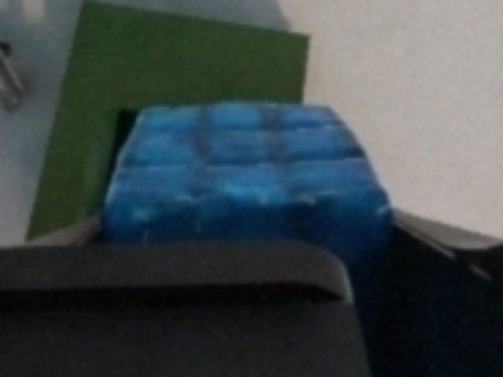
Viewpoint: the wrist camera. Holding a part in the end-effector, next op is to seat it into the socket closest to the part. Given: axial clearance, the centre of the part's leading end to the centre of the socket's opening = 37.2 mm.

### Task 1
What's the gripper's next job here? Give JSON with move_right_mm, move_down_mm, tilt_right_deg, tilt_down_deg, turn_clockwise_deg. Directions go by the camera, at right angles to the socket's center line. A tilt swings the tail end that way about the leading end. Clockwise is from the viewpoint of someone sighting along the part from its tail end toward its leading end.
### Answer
{"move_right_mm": -31.3, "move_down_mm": 10.2, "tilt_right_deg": -5, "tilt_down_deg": -15, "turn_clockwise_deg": 10}
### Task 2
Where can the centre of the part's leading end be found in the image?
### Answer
(239, 196)
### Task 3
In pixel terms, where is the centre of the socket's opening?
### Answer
(164, 205)
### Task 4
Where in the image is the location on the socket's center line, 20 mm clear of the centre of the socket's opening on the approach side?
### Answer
(152, 217)
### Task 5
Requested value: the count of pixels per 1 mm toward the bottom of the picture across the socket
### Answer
2.9
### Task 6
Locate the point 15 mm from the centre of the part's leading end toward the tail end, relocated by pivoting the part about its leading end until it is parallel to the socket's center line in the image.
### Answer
(236, 206)
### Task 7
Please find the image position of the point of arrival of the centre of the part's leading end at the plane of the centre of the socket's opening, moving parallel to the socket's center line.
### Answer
(245, 177)
